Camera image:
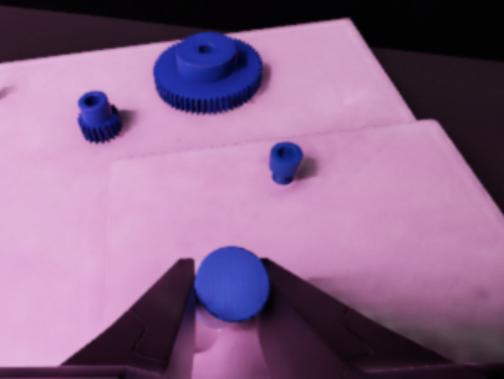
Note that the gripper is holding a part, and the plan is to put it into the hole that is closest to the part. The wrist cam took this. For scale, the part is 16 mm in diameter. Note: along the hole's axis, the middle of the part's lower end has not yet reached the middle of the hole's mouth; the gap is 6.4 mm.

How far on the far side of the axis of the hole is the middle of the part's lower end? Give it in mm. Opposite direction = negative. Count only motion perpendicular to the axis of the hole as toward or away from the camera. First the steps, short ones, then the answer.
Lower end at (216, 303), hole at (194, 326)
Gap along the axis ≈ 6.4 mm
Pushed straight in, it lands at (216, 310)
Its miss has a component of 12.9 px away from the camera
Scale that way ≈ 2.92 px/mm
Offset = 12.9 / 2.92 = 4.4 mm
Answer: 4.4
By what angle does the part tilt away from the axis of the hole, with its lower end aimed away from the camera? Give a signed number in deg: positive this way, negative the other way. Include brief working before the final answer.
Lower end at (216, 303)
30 mm back along its center line: (224, 292)
If it were straight, that would be at (213, 260)
The difference has a component of 31.2 px towards the camera
At about 3.53 px/mm, that's 31.2 / 3.53 = 8.8 mm
Its top leans asin(8.8 / 30) = 17° that way, so its lower end points away from the camera
Answer: 17
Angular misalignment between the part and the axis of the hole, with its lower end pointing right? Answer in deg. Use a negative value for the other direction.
-3
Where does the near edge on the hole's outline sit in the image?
(197, 353)
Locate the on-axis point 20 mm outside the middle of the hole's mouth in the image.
(189, 303)
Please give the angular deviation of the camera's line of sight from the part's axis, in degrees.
6
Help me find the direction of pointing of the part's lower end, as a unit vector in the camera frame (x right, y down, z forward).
[0.00, 0.35, 0.94]
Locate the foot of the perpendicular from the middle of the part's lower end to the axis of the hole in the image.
(192, 319)
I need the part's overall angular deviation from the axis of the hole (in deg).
17
